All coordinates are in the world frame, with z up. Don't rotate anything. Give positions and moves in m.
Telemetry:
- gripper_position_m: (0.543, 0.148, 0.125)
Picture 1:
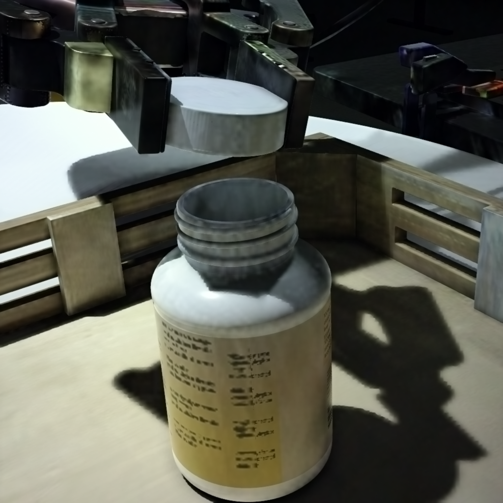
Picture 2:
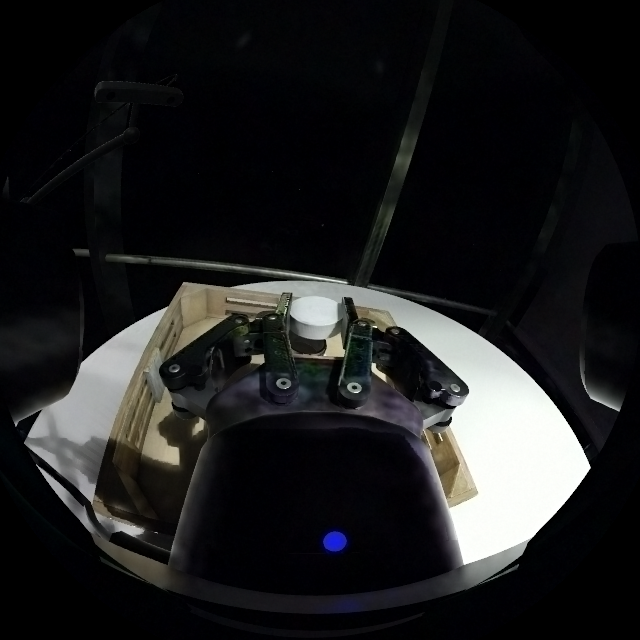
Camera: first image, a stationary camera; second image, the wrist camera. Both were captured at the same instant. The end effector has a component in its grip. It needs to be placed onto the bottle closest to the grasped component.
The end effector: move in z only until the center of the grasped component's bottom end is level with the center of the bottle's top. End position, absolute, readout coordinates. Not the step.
(0.543, 0.148, 0.105)

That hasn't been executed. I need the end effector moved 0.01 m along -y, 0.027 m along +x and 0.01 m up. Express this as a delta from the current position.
(0.027, -0.010, 0.010)
